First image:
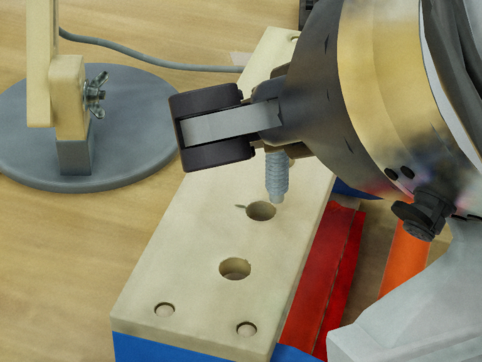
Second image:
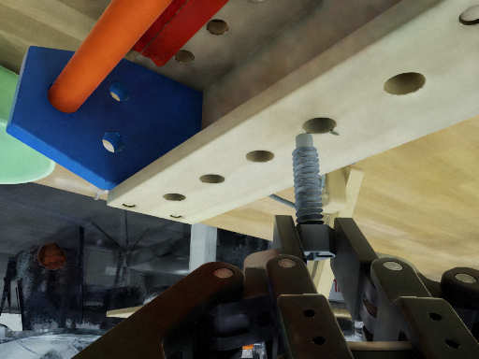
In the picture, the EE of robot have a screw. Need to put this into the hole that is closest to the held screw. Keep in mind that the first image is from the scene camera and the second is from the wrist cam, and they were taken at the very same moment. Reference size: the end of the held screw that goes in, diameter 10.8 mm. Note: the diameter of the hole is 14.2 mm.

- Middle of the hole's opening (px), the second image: (319, 126)
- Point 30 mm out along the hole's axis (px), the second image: (323, 190)
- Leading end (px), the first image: (276, 199)
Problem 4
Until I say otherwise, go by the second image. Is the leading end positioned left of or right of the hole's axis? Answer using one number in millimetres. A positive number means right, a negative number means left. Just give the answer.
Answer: -7
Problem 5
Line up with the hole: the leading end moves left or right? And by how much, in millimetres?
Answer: Right, 7 mm
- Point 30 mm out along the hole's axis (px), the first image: (262, 161)
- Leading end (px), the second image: (303, 136)
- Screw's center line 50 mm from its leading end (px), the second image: (312, 253)
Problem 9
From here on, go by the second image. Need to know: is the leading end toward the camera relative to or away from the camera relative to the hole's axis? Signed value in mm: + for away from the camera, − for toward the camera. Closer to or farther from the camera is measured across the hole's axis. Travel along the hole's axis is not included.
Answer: -3
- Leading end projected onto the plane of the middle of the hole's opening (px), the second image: (303, 124)
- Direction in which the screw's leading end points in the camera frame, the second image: [-0.01, -0.93, 0.37]
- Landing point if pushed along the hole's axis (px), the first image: (276, 209)
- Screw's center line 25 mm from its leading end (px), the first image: (277, 158)
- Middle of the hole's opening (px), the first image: (260, 210)
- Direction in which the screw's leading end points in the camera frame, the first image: [0.01, 0.77, 0.64]
